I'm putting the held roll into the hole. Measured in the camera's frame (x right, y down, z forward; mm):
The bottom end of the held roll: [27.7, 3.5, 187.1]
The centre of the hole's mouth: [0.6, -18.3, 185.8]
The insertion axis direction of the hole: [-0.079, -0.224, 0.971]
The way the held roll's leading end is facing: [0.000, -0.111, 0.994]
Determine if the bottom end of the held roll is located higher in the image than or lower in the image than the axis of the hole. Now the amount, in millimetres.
lower, 21.5 mm

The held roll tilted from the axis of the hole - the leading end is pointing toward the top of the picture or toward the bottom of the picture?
down

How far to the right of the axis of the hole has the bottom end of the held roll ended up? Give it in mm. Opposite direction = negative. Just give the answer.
+26.7

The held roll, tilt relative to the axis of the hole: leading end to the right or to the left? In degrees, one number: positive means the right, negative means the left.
+5
